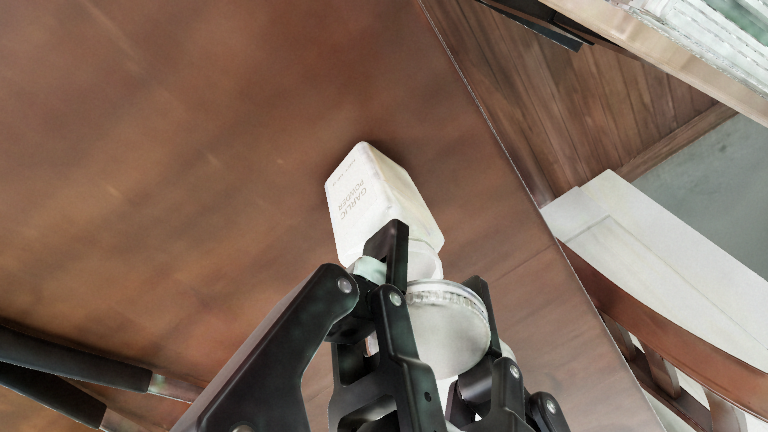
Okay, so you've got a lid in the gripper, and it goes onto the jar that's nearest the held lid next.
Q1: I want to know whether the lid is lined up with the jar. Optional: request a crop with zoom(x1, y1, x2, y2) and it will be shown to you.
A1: zoom(260, 152, 540, 432)
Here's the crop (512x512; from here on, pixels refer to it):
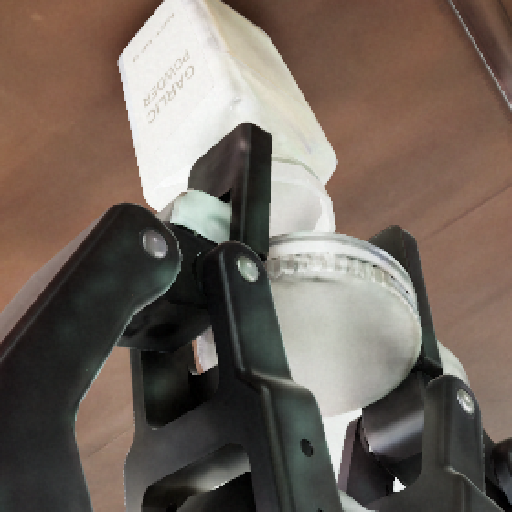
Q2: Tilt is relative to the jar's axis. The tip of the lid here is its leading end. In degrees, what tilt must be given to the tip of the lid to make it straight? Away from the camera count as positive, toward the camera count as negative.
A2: -5°
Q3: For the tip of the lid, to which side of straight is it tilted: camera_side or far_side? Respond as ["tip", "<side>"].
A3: ["tip", "far_side"]
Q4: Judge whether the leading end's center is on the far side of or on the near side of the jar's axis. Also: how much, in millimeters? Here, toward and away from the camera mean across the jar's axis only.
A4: near side, 16 mm
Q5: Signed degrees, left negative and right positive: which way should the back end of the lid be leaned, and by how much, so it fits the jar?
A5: +11°
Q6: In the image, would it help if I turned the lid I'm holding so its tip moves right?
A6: No
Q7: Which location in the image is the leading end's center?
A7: (304, 313)
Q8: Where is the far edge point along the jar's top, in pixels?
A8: (281, 282)
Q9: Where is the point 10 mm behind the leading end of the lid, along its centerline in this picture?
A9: (309, 352)
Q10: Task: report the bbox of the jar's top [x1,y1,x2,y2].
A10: [190, 176, 334, 288]
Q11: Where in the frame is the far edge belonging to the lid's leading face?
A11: (328, 382)
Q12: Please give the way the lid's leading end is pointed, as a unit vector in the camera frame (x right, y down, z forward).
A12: [-0.01, -0.54, 0.84]
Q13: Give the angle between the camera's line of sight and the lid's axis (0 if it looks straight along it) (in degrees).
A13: 47°
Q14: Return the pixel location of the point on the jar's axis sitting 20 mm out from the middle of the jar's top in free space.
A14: (285, 294)
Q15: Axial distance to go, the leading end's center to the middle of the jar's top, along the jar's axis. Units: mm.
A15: 39 mm
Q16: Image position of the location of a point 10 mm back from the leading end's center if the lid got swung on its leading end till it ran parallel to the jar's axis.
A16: (319, 353)
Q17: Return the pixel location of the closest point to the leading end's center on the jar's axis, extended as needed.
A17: (310, 361)
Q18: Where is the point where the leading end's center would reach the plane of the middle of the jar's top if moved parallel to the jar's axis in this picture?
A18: (256, 189)
